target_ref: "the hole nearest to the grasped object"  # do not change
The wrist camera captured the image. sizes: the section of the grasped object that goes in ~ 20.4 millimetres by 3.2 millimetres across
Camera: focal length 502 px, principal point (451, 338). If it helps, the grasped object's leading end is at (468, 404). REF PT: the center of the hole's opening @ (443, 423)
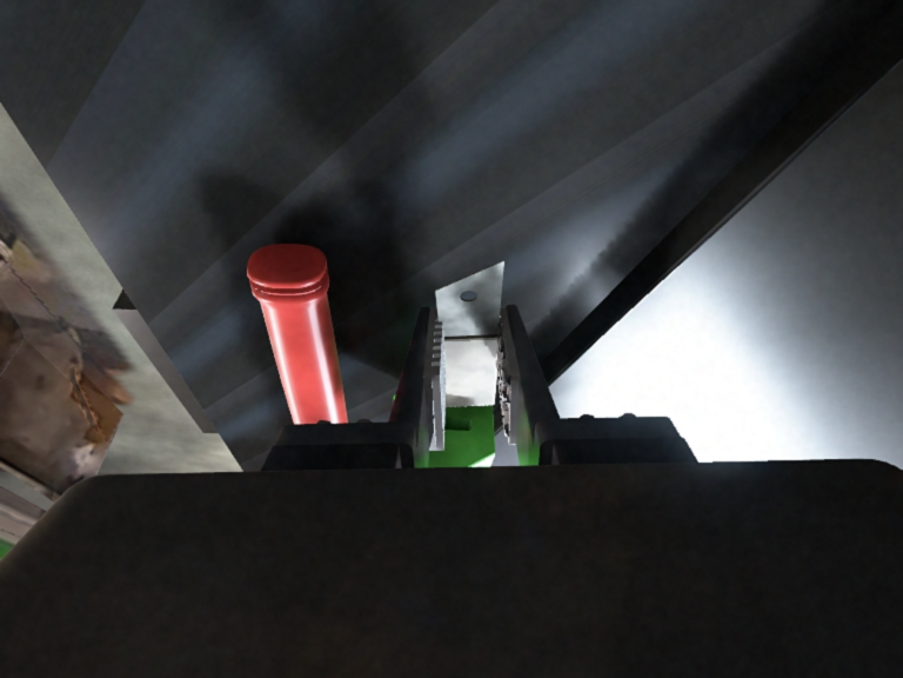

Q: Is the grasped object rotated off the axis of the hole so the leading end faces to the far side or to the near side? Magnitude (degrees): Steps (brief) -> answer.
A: If it were straight, the grasped object would be seen about 30° from end-on
It's seen about 25° from end-on
Its rear end leans 30 - 25 = 5° to the near side, so its leading end points to the far side
Final answer: Far side, 5 degrees
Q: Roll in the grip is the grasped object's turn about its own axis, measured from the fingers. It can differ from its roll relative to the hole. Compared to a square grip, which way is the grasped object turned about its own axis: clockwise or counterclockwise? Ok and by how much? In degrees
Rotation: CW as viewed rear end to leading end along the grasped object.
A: Counterclockwise, 1 degree
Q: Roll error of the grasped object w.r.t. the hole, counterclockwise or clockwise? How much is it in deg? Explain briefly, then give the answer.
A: Across its leading end, its midline runs from (445, 405) to (492, 404)
Matched to the hole, that would run from (445, 404) to (492, 404)
So it's rolled about 2° counterclockwise
Final answer: Counterclockwise, 2 degrees
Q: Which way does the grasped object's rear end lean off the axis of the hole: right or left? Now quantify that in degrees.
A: Left, 5 degrees
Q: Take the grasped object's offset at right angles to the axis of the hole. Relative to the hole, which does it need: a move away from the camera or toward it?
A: toward
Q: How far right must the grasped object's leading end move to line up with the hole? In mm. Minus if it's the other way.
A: -8.2
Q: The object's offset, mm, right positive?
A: 8.2 mm
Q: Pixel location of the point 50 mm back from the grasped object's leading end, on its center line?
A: (471, 336)
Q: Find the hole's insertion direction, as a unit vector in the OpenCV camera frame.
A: [-0.10, 0.60, 0.80]
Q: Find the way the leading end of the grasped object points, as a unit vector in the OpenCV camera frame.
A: [0.01, 0.53, 0.85]
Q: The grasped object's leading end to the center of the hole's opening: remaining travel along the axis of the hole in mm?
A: 8.4 mm
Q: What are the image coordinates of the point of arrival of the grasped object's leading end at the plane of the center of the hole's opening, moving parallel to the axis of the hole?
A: (466, 414)
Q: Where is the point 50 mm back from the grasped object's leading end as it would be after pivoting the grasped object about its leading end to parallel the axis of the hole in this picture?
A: (488, 327)
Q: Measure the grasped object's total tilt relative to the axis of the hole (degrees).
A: 8 degrees
